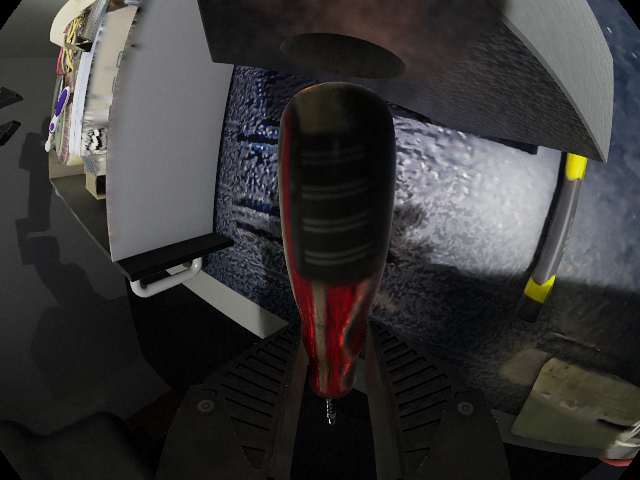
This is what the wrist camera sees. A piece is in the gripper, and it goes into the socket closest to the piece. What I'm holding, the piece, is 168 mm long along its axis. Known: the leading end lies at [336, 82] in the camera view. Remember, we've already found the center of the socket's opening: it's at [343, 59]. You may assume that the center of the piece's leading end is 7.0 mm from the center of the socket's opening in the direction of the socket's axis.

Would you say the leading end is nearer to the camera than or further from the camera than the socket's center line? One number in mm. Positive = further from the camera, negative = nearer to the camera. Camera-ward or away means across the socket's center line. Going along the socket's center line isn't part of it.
0.3

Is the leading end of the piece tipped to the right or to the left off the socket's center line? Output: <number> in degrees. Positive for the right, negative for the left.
-11.5

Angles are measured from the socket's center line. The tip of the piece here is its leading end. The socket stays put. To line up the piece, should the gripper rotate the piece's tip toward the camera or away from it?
Rotate the tip 5.0° away from the camera.
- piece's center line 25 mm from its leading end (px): [337, 174]
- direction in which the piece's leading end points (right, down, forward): [-0.02, -0.91, -0.42]
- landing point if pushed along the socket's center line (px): [341, 59]
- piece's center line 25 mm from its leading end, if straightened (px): [318, 173]
